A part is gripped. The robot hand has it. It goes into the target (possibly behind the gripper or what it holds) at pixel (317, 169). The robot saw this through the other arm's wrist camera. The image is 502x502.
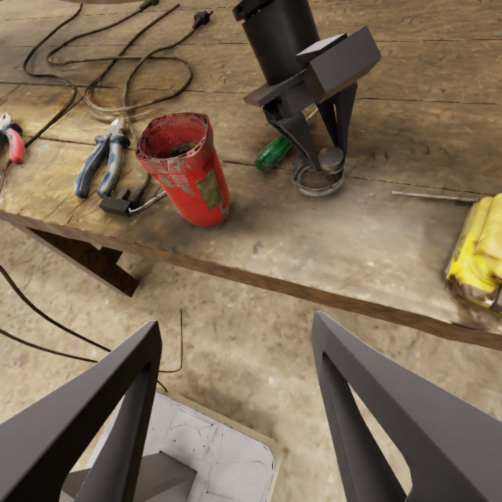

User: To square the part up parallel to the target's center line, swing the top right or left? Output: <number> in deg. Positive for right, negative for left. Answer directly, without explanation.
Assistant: 7

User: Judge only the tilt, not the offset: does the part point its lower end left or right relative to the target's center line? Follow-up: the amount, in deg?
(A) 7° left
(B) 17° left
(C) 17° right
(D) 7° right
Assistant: D

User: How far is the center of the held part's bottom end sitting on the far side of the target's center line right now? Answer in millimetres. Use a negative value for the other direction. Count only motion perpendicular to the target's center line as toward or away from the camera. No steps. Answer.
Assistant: -1.1
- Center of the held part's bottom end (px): (330,163)
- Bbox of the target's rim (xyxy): [292, 151, 343, 188]
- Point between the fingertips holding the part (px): (330,162)
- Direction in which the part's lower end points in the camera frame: [0.31, 0.39, 0.86]
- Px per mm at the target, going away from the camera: 0.6
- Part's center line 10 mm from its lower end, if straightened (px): (331,156)
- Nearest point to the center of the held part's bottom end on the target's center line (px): (317,162)
